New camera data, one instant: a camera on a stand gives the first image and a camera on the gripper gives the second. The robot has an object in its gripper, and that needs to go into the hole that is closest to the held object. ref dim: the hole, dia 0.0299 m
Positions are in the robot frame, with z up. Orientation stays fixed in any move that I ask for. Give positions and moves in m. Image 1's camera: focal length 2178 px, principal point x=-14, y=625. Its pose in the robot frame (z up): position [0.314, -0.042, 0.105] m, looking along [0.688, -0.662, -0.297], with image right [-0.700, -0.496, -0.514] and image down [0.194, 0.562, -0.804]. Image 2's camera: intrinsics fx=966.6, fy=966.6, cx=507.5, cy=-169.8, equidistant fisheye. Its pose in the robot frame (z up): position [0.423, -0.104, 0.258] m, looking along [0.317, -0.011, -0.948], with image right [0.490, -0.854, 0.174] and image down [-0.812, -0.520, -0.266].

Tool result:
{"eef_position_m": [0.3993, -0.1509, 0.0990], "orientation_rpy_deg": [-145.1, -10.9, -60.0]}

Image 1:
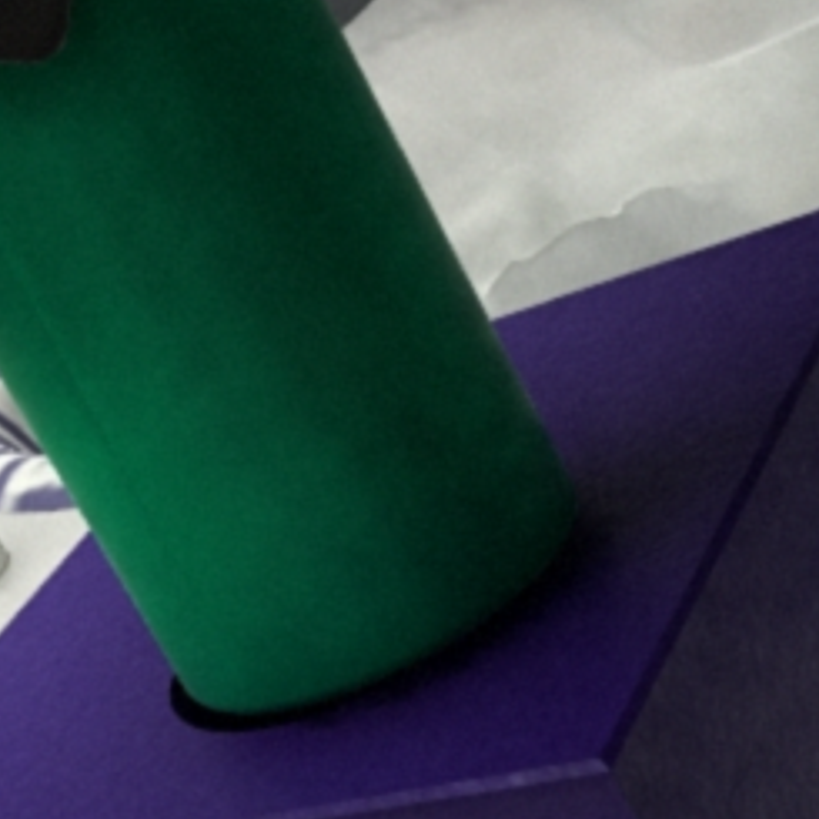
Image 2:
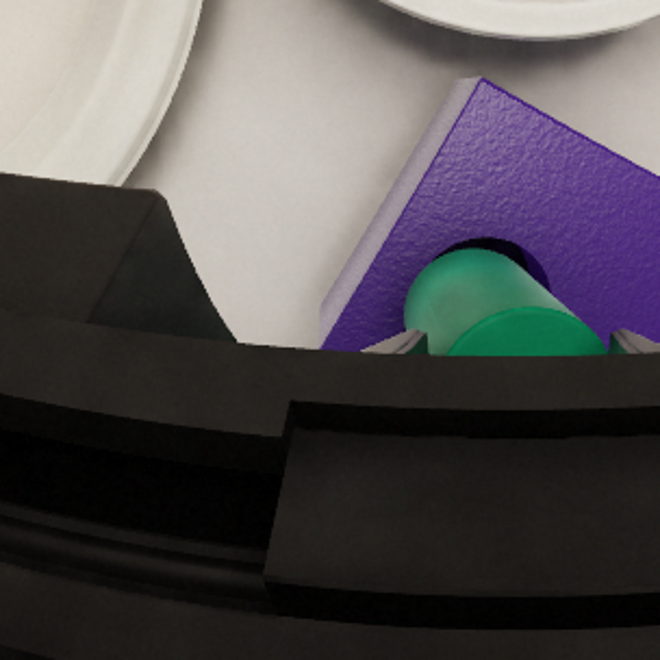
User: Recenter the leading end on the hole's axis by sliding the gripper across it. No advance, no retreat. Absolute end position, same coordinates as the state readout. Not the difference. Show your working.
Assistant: Now at [0.3993, -0.1509, 0.0990]
Move by [0.0029, -0.0017, 0.0000]
x: 0.3993 + 0.0029 = 0.4022
y: -0.1509 - 0.0017 = -0.1526
z: 0.0990 + 0.0000 = 0.0990
=> [0.4022, -0.1526, 0.0990]
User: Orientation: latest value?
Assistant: [-145.1, -10.9, -60.0]
